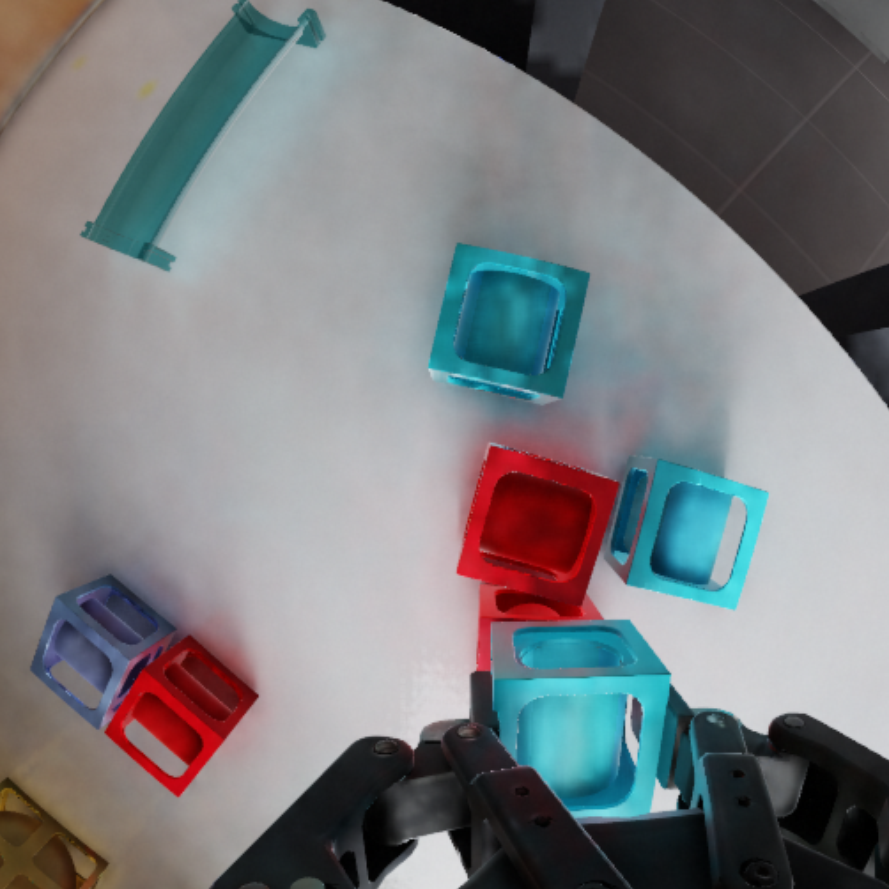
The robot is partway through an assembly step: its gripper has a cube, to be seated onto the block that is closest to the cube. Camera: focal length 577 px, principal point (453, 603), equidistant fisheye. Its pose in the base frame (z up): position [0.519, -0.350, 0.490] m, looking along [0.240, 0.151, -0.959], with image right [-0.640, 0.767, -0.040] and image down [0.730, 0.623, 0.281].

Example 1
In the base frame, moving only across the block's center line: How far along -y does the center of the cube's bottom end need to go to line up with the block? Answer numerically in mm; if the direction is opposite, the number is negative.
-0.3
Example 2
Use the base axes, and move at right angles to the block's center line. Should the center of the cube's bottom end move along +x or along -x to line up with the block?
+x
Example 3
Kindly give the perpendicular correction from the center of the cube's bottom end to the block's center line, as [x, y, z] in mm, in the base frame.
[6.8, 0.3, 0.0]
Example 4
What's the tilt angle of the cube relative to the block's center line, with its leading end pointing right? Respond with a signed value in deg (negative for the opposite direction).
-1
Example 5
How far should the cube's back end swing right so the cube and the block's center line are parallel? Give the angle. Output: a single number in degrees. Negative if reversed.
-1
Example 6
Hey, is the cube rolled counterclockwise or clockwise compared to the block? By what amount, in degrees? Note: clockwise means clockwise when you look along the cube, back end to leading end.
counterclockwise, 2°
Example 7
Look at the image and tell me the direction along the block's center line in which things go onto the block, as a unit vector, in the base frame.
[0.00, 0.00, -1.00]
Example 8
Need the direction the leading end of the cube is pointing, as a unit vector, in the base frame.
[0.02, -0.02, -1.00]
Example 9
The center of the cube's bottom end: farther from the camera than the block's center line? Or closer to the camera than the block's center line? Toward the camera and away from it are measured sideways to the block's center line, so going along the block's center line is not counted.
closer
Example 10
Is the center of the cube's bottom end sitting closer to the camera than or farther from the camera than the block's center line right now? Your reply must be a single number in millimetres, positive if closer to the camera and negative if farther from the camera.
3.9
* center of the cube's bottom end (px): (558, 685)
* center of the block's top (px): (540, 679)
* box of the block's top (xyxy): [474, 617, 608, 735]
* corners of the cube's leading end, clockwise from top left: (490, 621), (629, 618), (618, 741), (490, 746)
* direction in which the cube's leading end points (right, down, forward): [0.01, -0.28, 0.96]
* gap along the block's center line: 16.9 mm
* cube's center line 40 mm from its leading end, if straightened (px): (577, 747)
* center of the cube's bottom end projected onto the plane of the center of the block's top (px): (552, 665)
